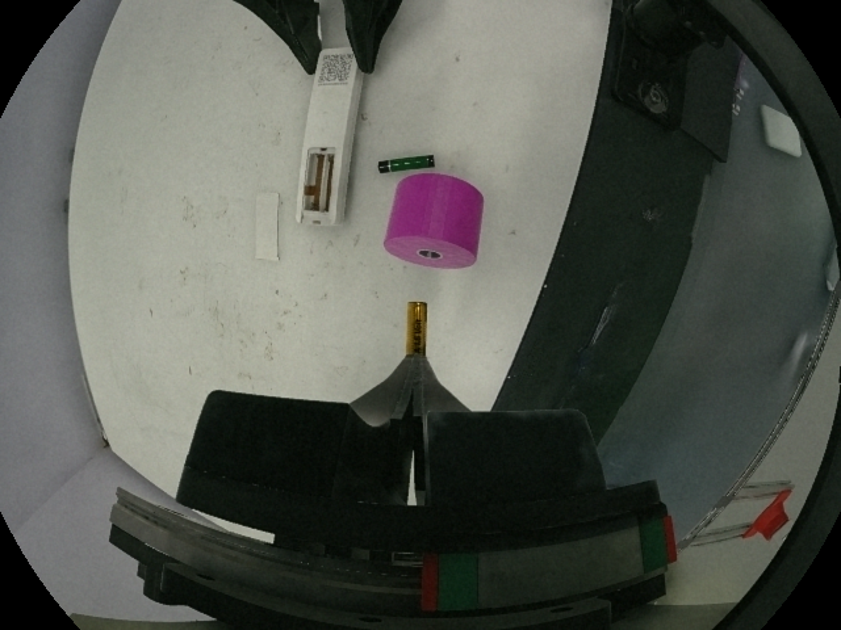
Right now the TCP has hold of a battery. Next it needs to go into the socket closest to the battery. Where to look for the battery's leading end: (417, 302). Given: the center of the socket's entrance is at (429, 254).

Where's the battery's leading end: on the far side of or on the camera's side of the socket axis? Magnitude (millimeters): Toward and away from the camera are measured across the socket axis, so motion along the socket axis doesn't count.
Hard to tell from this view: somewhere between 12 mm to the camera's side and 1 mm to the camera's side. A closer look or another angle would help.
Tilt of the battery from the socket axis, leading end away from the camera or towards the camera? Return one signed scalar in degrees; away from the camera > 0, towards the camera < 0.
-4.0
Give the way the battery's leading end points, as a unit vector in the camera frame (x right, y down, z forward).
[0.03, -1.00, 0.05]
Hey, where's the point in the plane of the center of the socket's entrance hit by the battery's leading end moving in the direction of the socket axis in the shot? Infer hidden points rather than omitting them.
(427, 248)
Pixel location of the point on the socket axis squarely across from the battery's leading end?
(420, 305)
